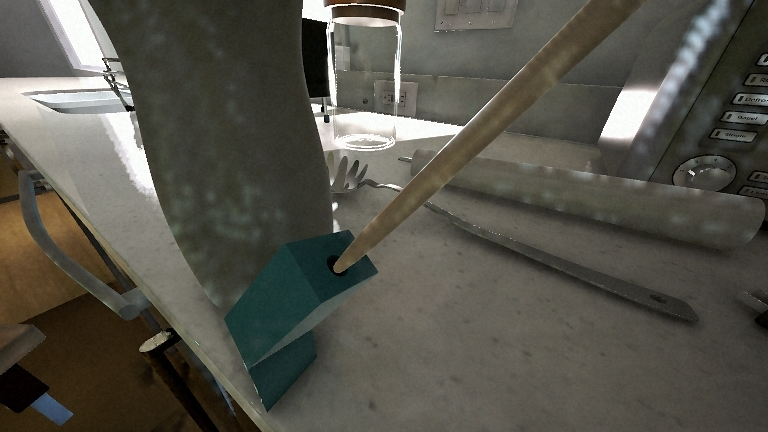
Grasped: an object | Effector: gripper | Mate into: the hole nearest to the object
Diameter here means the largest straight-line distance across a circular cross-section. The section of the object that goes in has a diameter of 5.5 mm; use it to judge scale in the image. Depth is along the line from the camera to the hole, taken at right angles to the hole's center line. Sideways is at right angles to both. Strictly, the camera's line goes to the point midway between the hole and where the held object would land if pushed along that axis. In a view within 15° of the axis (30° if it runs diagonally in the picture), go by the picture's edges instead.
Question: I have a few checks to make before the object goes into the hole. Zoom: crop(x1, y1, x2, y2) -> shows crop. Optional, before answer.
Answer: crop(250, 180, 410, 340)
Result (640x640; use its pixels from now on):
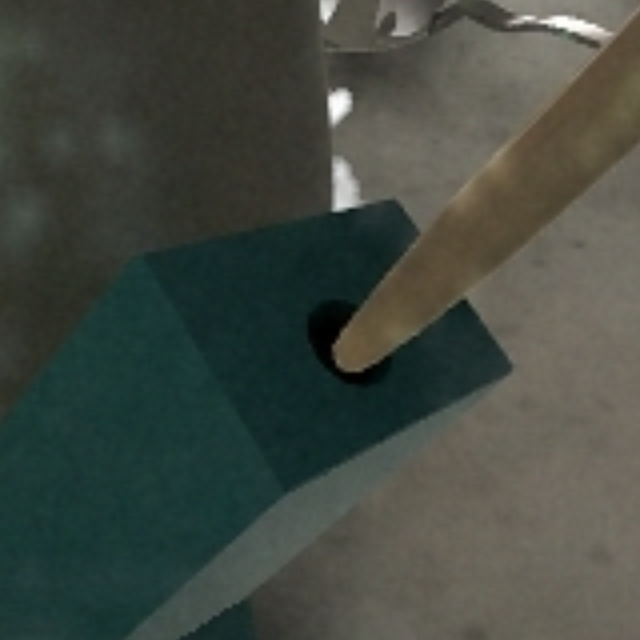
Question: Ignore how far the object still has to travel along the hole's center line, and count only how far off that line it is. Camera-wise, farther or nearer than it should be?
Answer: Nearer
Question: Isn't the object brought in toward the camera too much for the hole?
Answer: Yes
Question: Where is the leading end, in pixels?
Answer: (344, 361)
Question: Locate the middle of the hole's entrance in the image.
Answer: (350, 342)
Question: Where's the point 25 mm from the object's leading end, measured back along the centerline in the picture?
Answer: (592, 122)
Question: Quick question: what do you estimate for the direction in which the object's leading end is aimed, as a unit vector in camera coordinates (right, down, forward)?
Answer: [-0.65, 0.63, 0.43]
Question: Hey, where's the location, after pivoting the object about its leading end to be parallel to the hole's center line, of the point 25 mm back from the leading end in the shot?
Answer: (590, 123)
